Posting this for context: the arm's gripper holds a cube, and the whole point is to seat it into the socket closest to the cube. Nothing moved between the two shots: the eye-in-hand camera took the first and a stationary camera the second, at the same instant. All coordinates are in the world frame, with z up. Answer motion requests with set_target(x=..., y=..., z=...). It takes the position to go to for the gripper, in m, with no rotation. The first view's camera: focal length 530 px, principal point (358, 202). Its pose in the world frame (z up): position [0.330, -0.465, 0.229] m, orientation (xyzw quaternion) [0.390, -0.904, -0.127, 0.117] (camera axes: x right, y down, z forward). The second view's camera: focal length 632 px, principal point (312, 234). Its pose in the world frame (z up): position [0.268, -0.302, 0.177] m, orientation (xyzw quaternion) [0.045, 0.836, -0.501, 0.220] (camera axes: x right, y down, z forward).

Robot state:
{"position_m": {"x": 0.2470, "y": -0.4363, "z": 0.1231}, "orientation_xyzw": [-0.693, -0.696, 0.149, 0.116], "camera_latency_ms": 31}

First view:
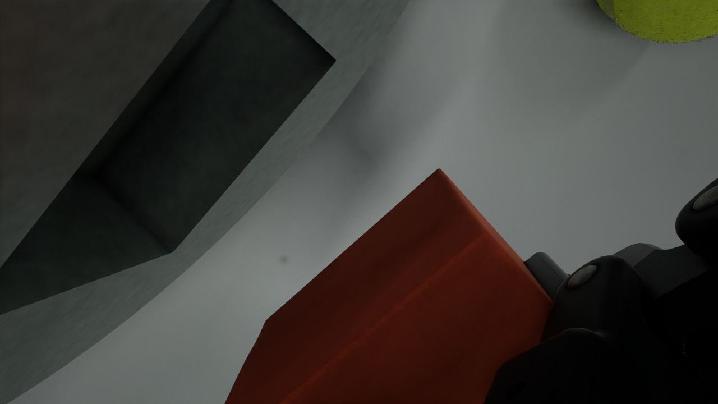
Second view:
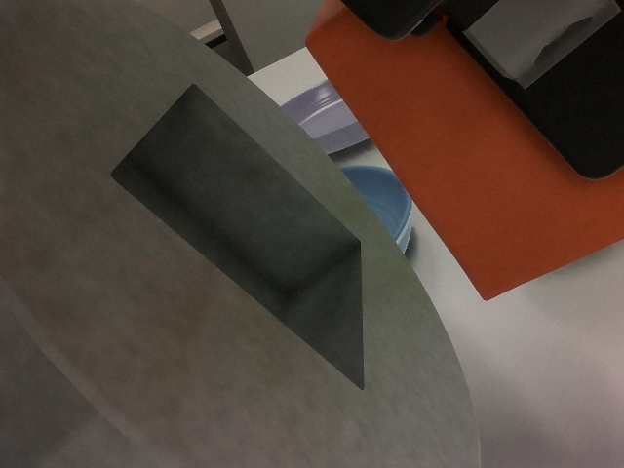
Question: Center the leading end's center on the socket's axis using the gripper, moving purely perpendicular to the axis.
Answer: set_target(x=0.2486, y=-0.4363, z=0.1273)

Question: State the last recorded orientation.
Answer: [-0.693, -0.696, 0.149, 0.116]
